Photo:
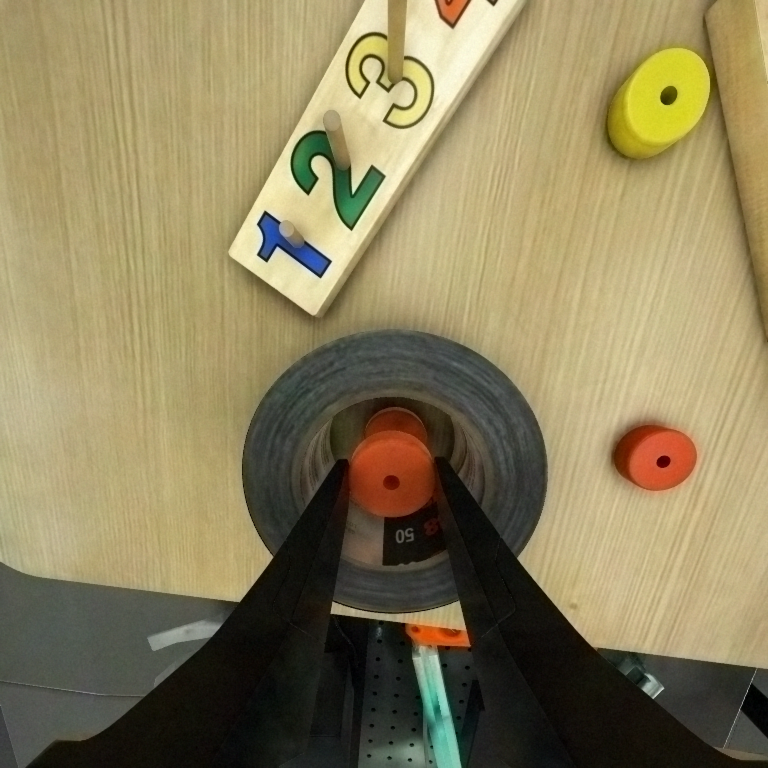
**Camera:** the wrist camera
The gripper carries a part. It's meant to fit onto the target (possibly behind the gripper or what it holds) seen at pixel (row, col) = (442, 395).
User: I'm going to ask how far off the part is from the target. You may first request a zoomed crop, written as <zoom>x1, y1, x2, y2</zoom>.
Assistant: <zoom>300, 380, 460, 540</zoom>
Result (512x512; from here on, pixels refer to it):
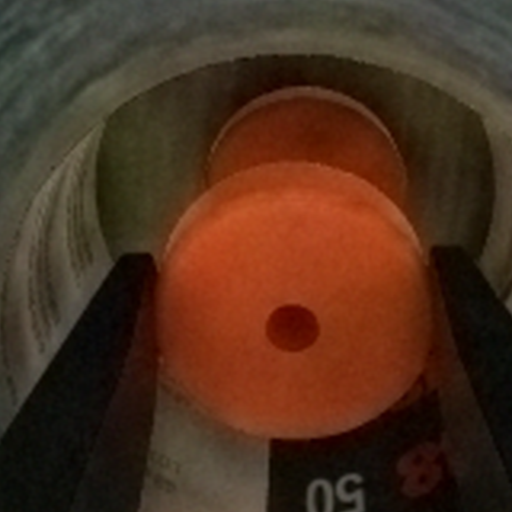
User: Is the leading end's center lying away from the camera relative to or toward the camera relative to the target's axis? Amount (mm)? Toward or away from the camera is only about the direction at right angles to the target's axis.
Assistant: toward, 0.2 mm
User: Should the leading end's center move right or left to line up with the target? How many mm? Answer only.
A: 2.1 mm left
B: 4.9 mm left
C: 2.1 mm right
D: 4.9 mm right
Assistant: C
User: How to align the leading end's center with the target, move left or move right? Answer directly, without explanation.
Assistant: right
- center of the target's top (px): (304, 200)
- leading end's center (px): (293, 279)
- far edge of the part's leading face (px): (295, 392)
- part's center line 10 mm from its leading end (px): (293, 323)
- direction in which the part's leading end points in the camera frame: [0.03, -0.22, 0.98]
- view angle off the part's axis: 32.2 degrees
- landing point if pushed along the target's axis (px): (292, 198)
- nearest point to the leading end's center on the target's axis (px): (308, 280)
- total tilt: 3.2 degrees
